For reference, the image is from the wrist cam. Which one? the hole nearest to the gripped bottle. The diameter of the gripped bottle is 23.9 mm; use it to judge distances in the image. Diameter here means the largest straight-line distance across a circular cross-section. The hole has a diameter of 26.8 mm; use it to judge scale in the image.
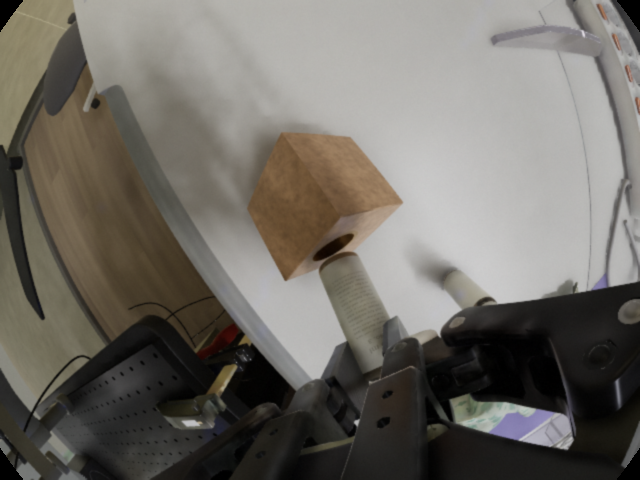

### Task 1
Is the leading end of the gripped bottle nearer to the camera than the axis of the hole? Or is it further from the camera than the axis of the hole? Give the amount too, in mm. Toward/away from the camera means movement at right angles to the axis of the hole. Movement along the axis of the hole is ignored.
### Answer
Hard to tell from this view: probably between 7.0 mm nearer and 3.0 mm further. A closer look or another angle would help.

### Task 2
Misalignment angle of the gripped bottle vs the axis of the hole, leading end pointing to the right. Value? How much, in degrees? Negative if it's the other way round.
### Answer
6

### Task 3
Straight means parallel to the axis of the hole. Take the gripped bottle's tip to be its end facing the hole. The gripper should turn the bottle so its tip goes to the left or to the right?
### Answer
So the tip goes to the left.

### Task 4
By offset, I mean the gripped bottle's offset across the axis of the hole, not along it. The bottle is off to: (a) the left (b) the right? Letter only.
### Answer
a

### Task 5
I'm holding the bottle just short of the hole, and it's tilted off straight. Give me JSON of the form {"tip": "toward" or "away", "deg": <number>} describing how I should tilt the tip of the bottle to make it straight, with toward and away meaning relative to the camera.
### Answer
{"tip": "toward", "deg": 14}

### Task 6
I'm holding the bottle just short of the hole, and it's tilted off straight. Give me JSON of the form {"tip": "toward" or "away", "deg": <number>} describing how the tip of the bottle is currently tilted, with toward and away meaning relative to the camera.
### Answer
{"tip": "away", "deg": 14}
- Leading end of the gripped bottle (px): x=337, y=262
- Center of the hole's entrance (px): x=333, y=247
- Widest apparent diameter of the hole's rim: 48 px
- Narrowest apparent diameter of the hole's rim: 12 px
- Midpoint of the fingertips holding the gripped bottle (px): x=377, y=348
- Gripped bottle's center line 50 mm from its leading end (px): x=376, y=347
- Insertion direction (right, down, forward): [-0.50, -0.81, 0.30]
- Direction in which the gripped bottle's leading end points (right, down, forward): [-0.35, -0.78, 0.51]
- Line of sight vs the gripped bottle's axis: 65 degrees
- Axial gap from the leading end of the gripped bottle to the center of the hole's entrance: 8.5 mm
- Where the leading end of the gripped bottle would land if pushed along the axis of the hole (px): x=329, y=249
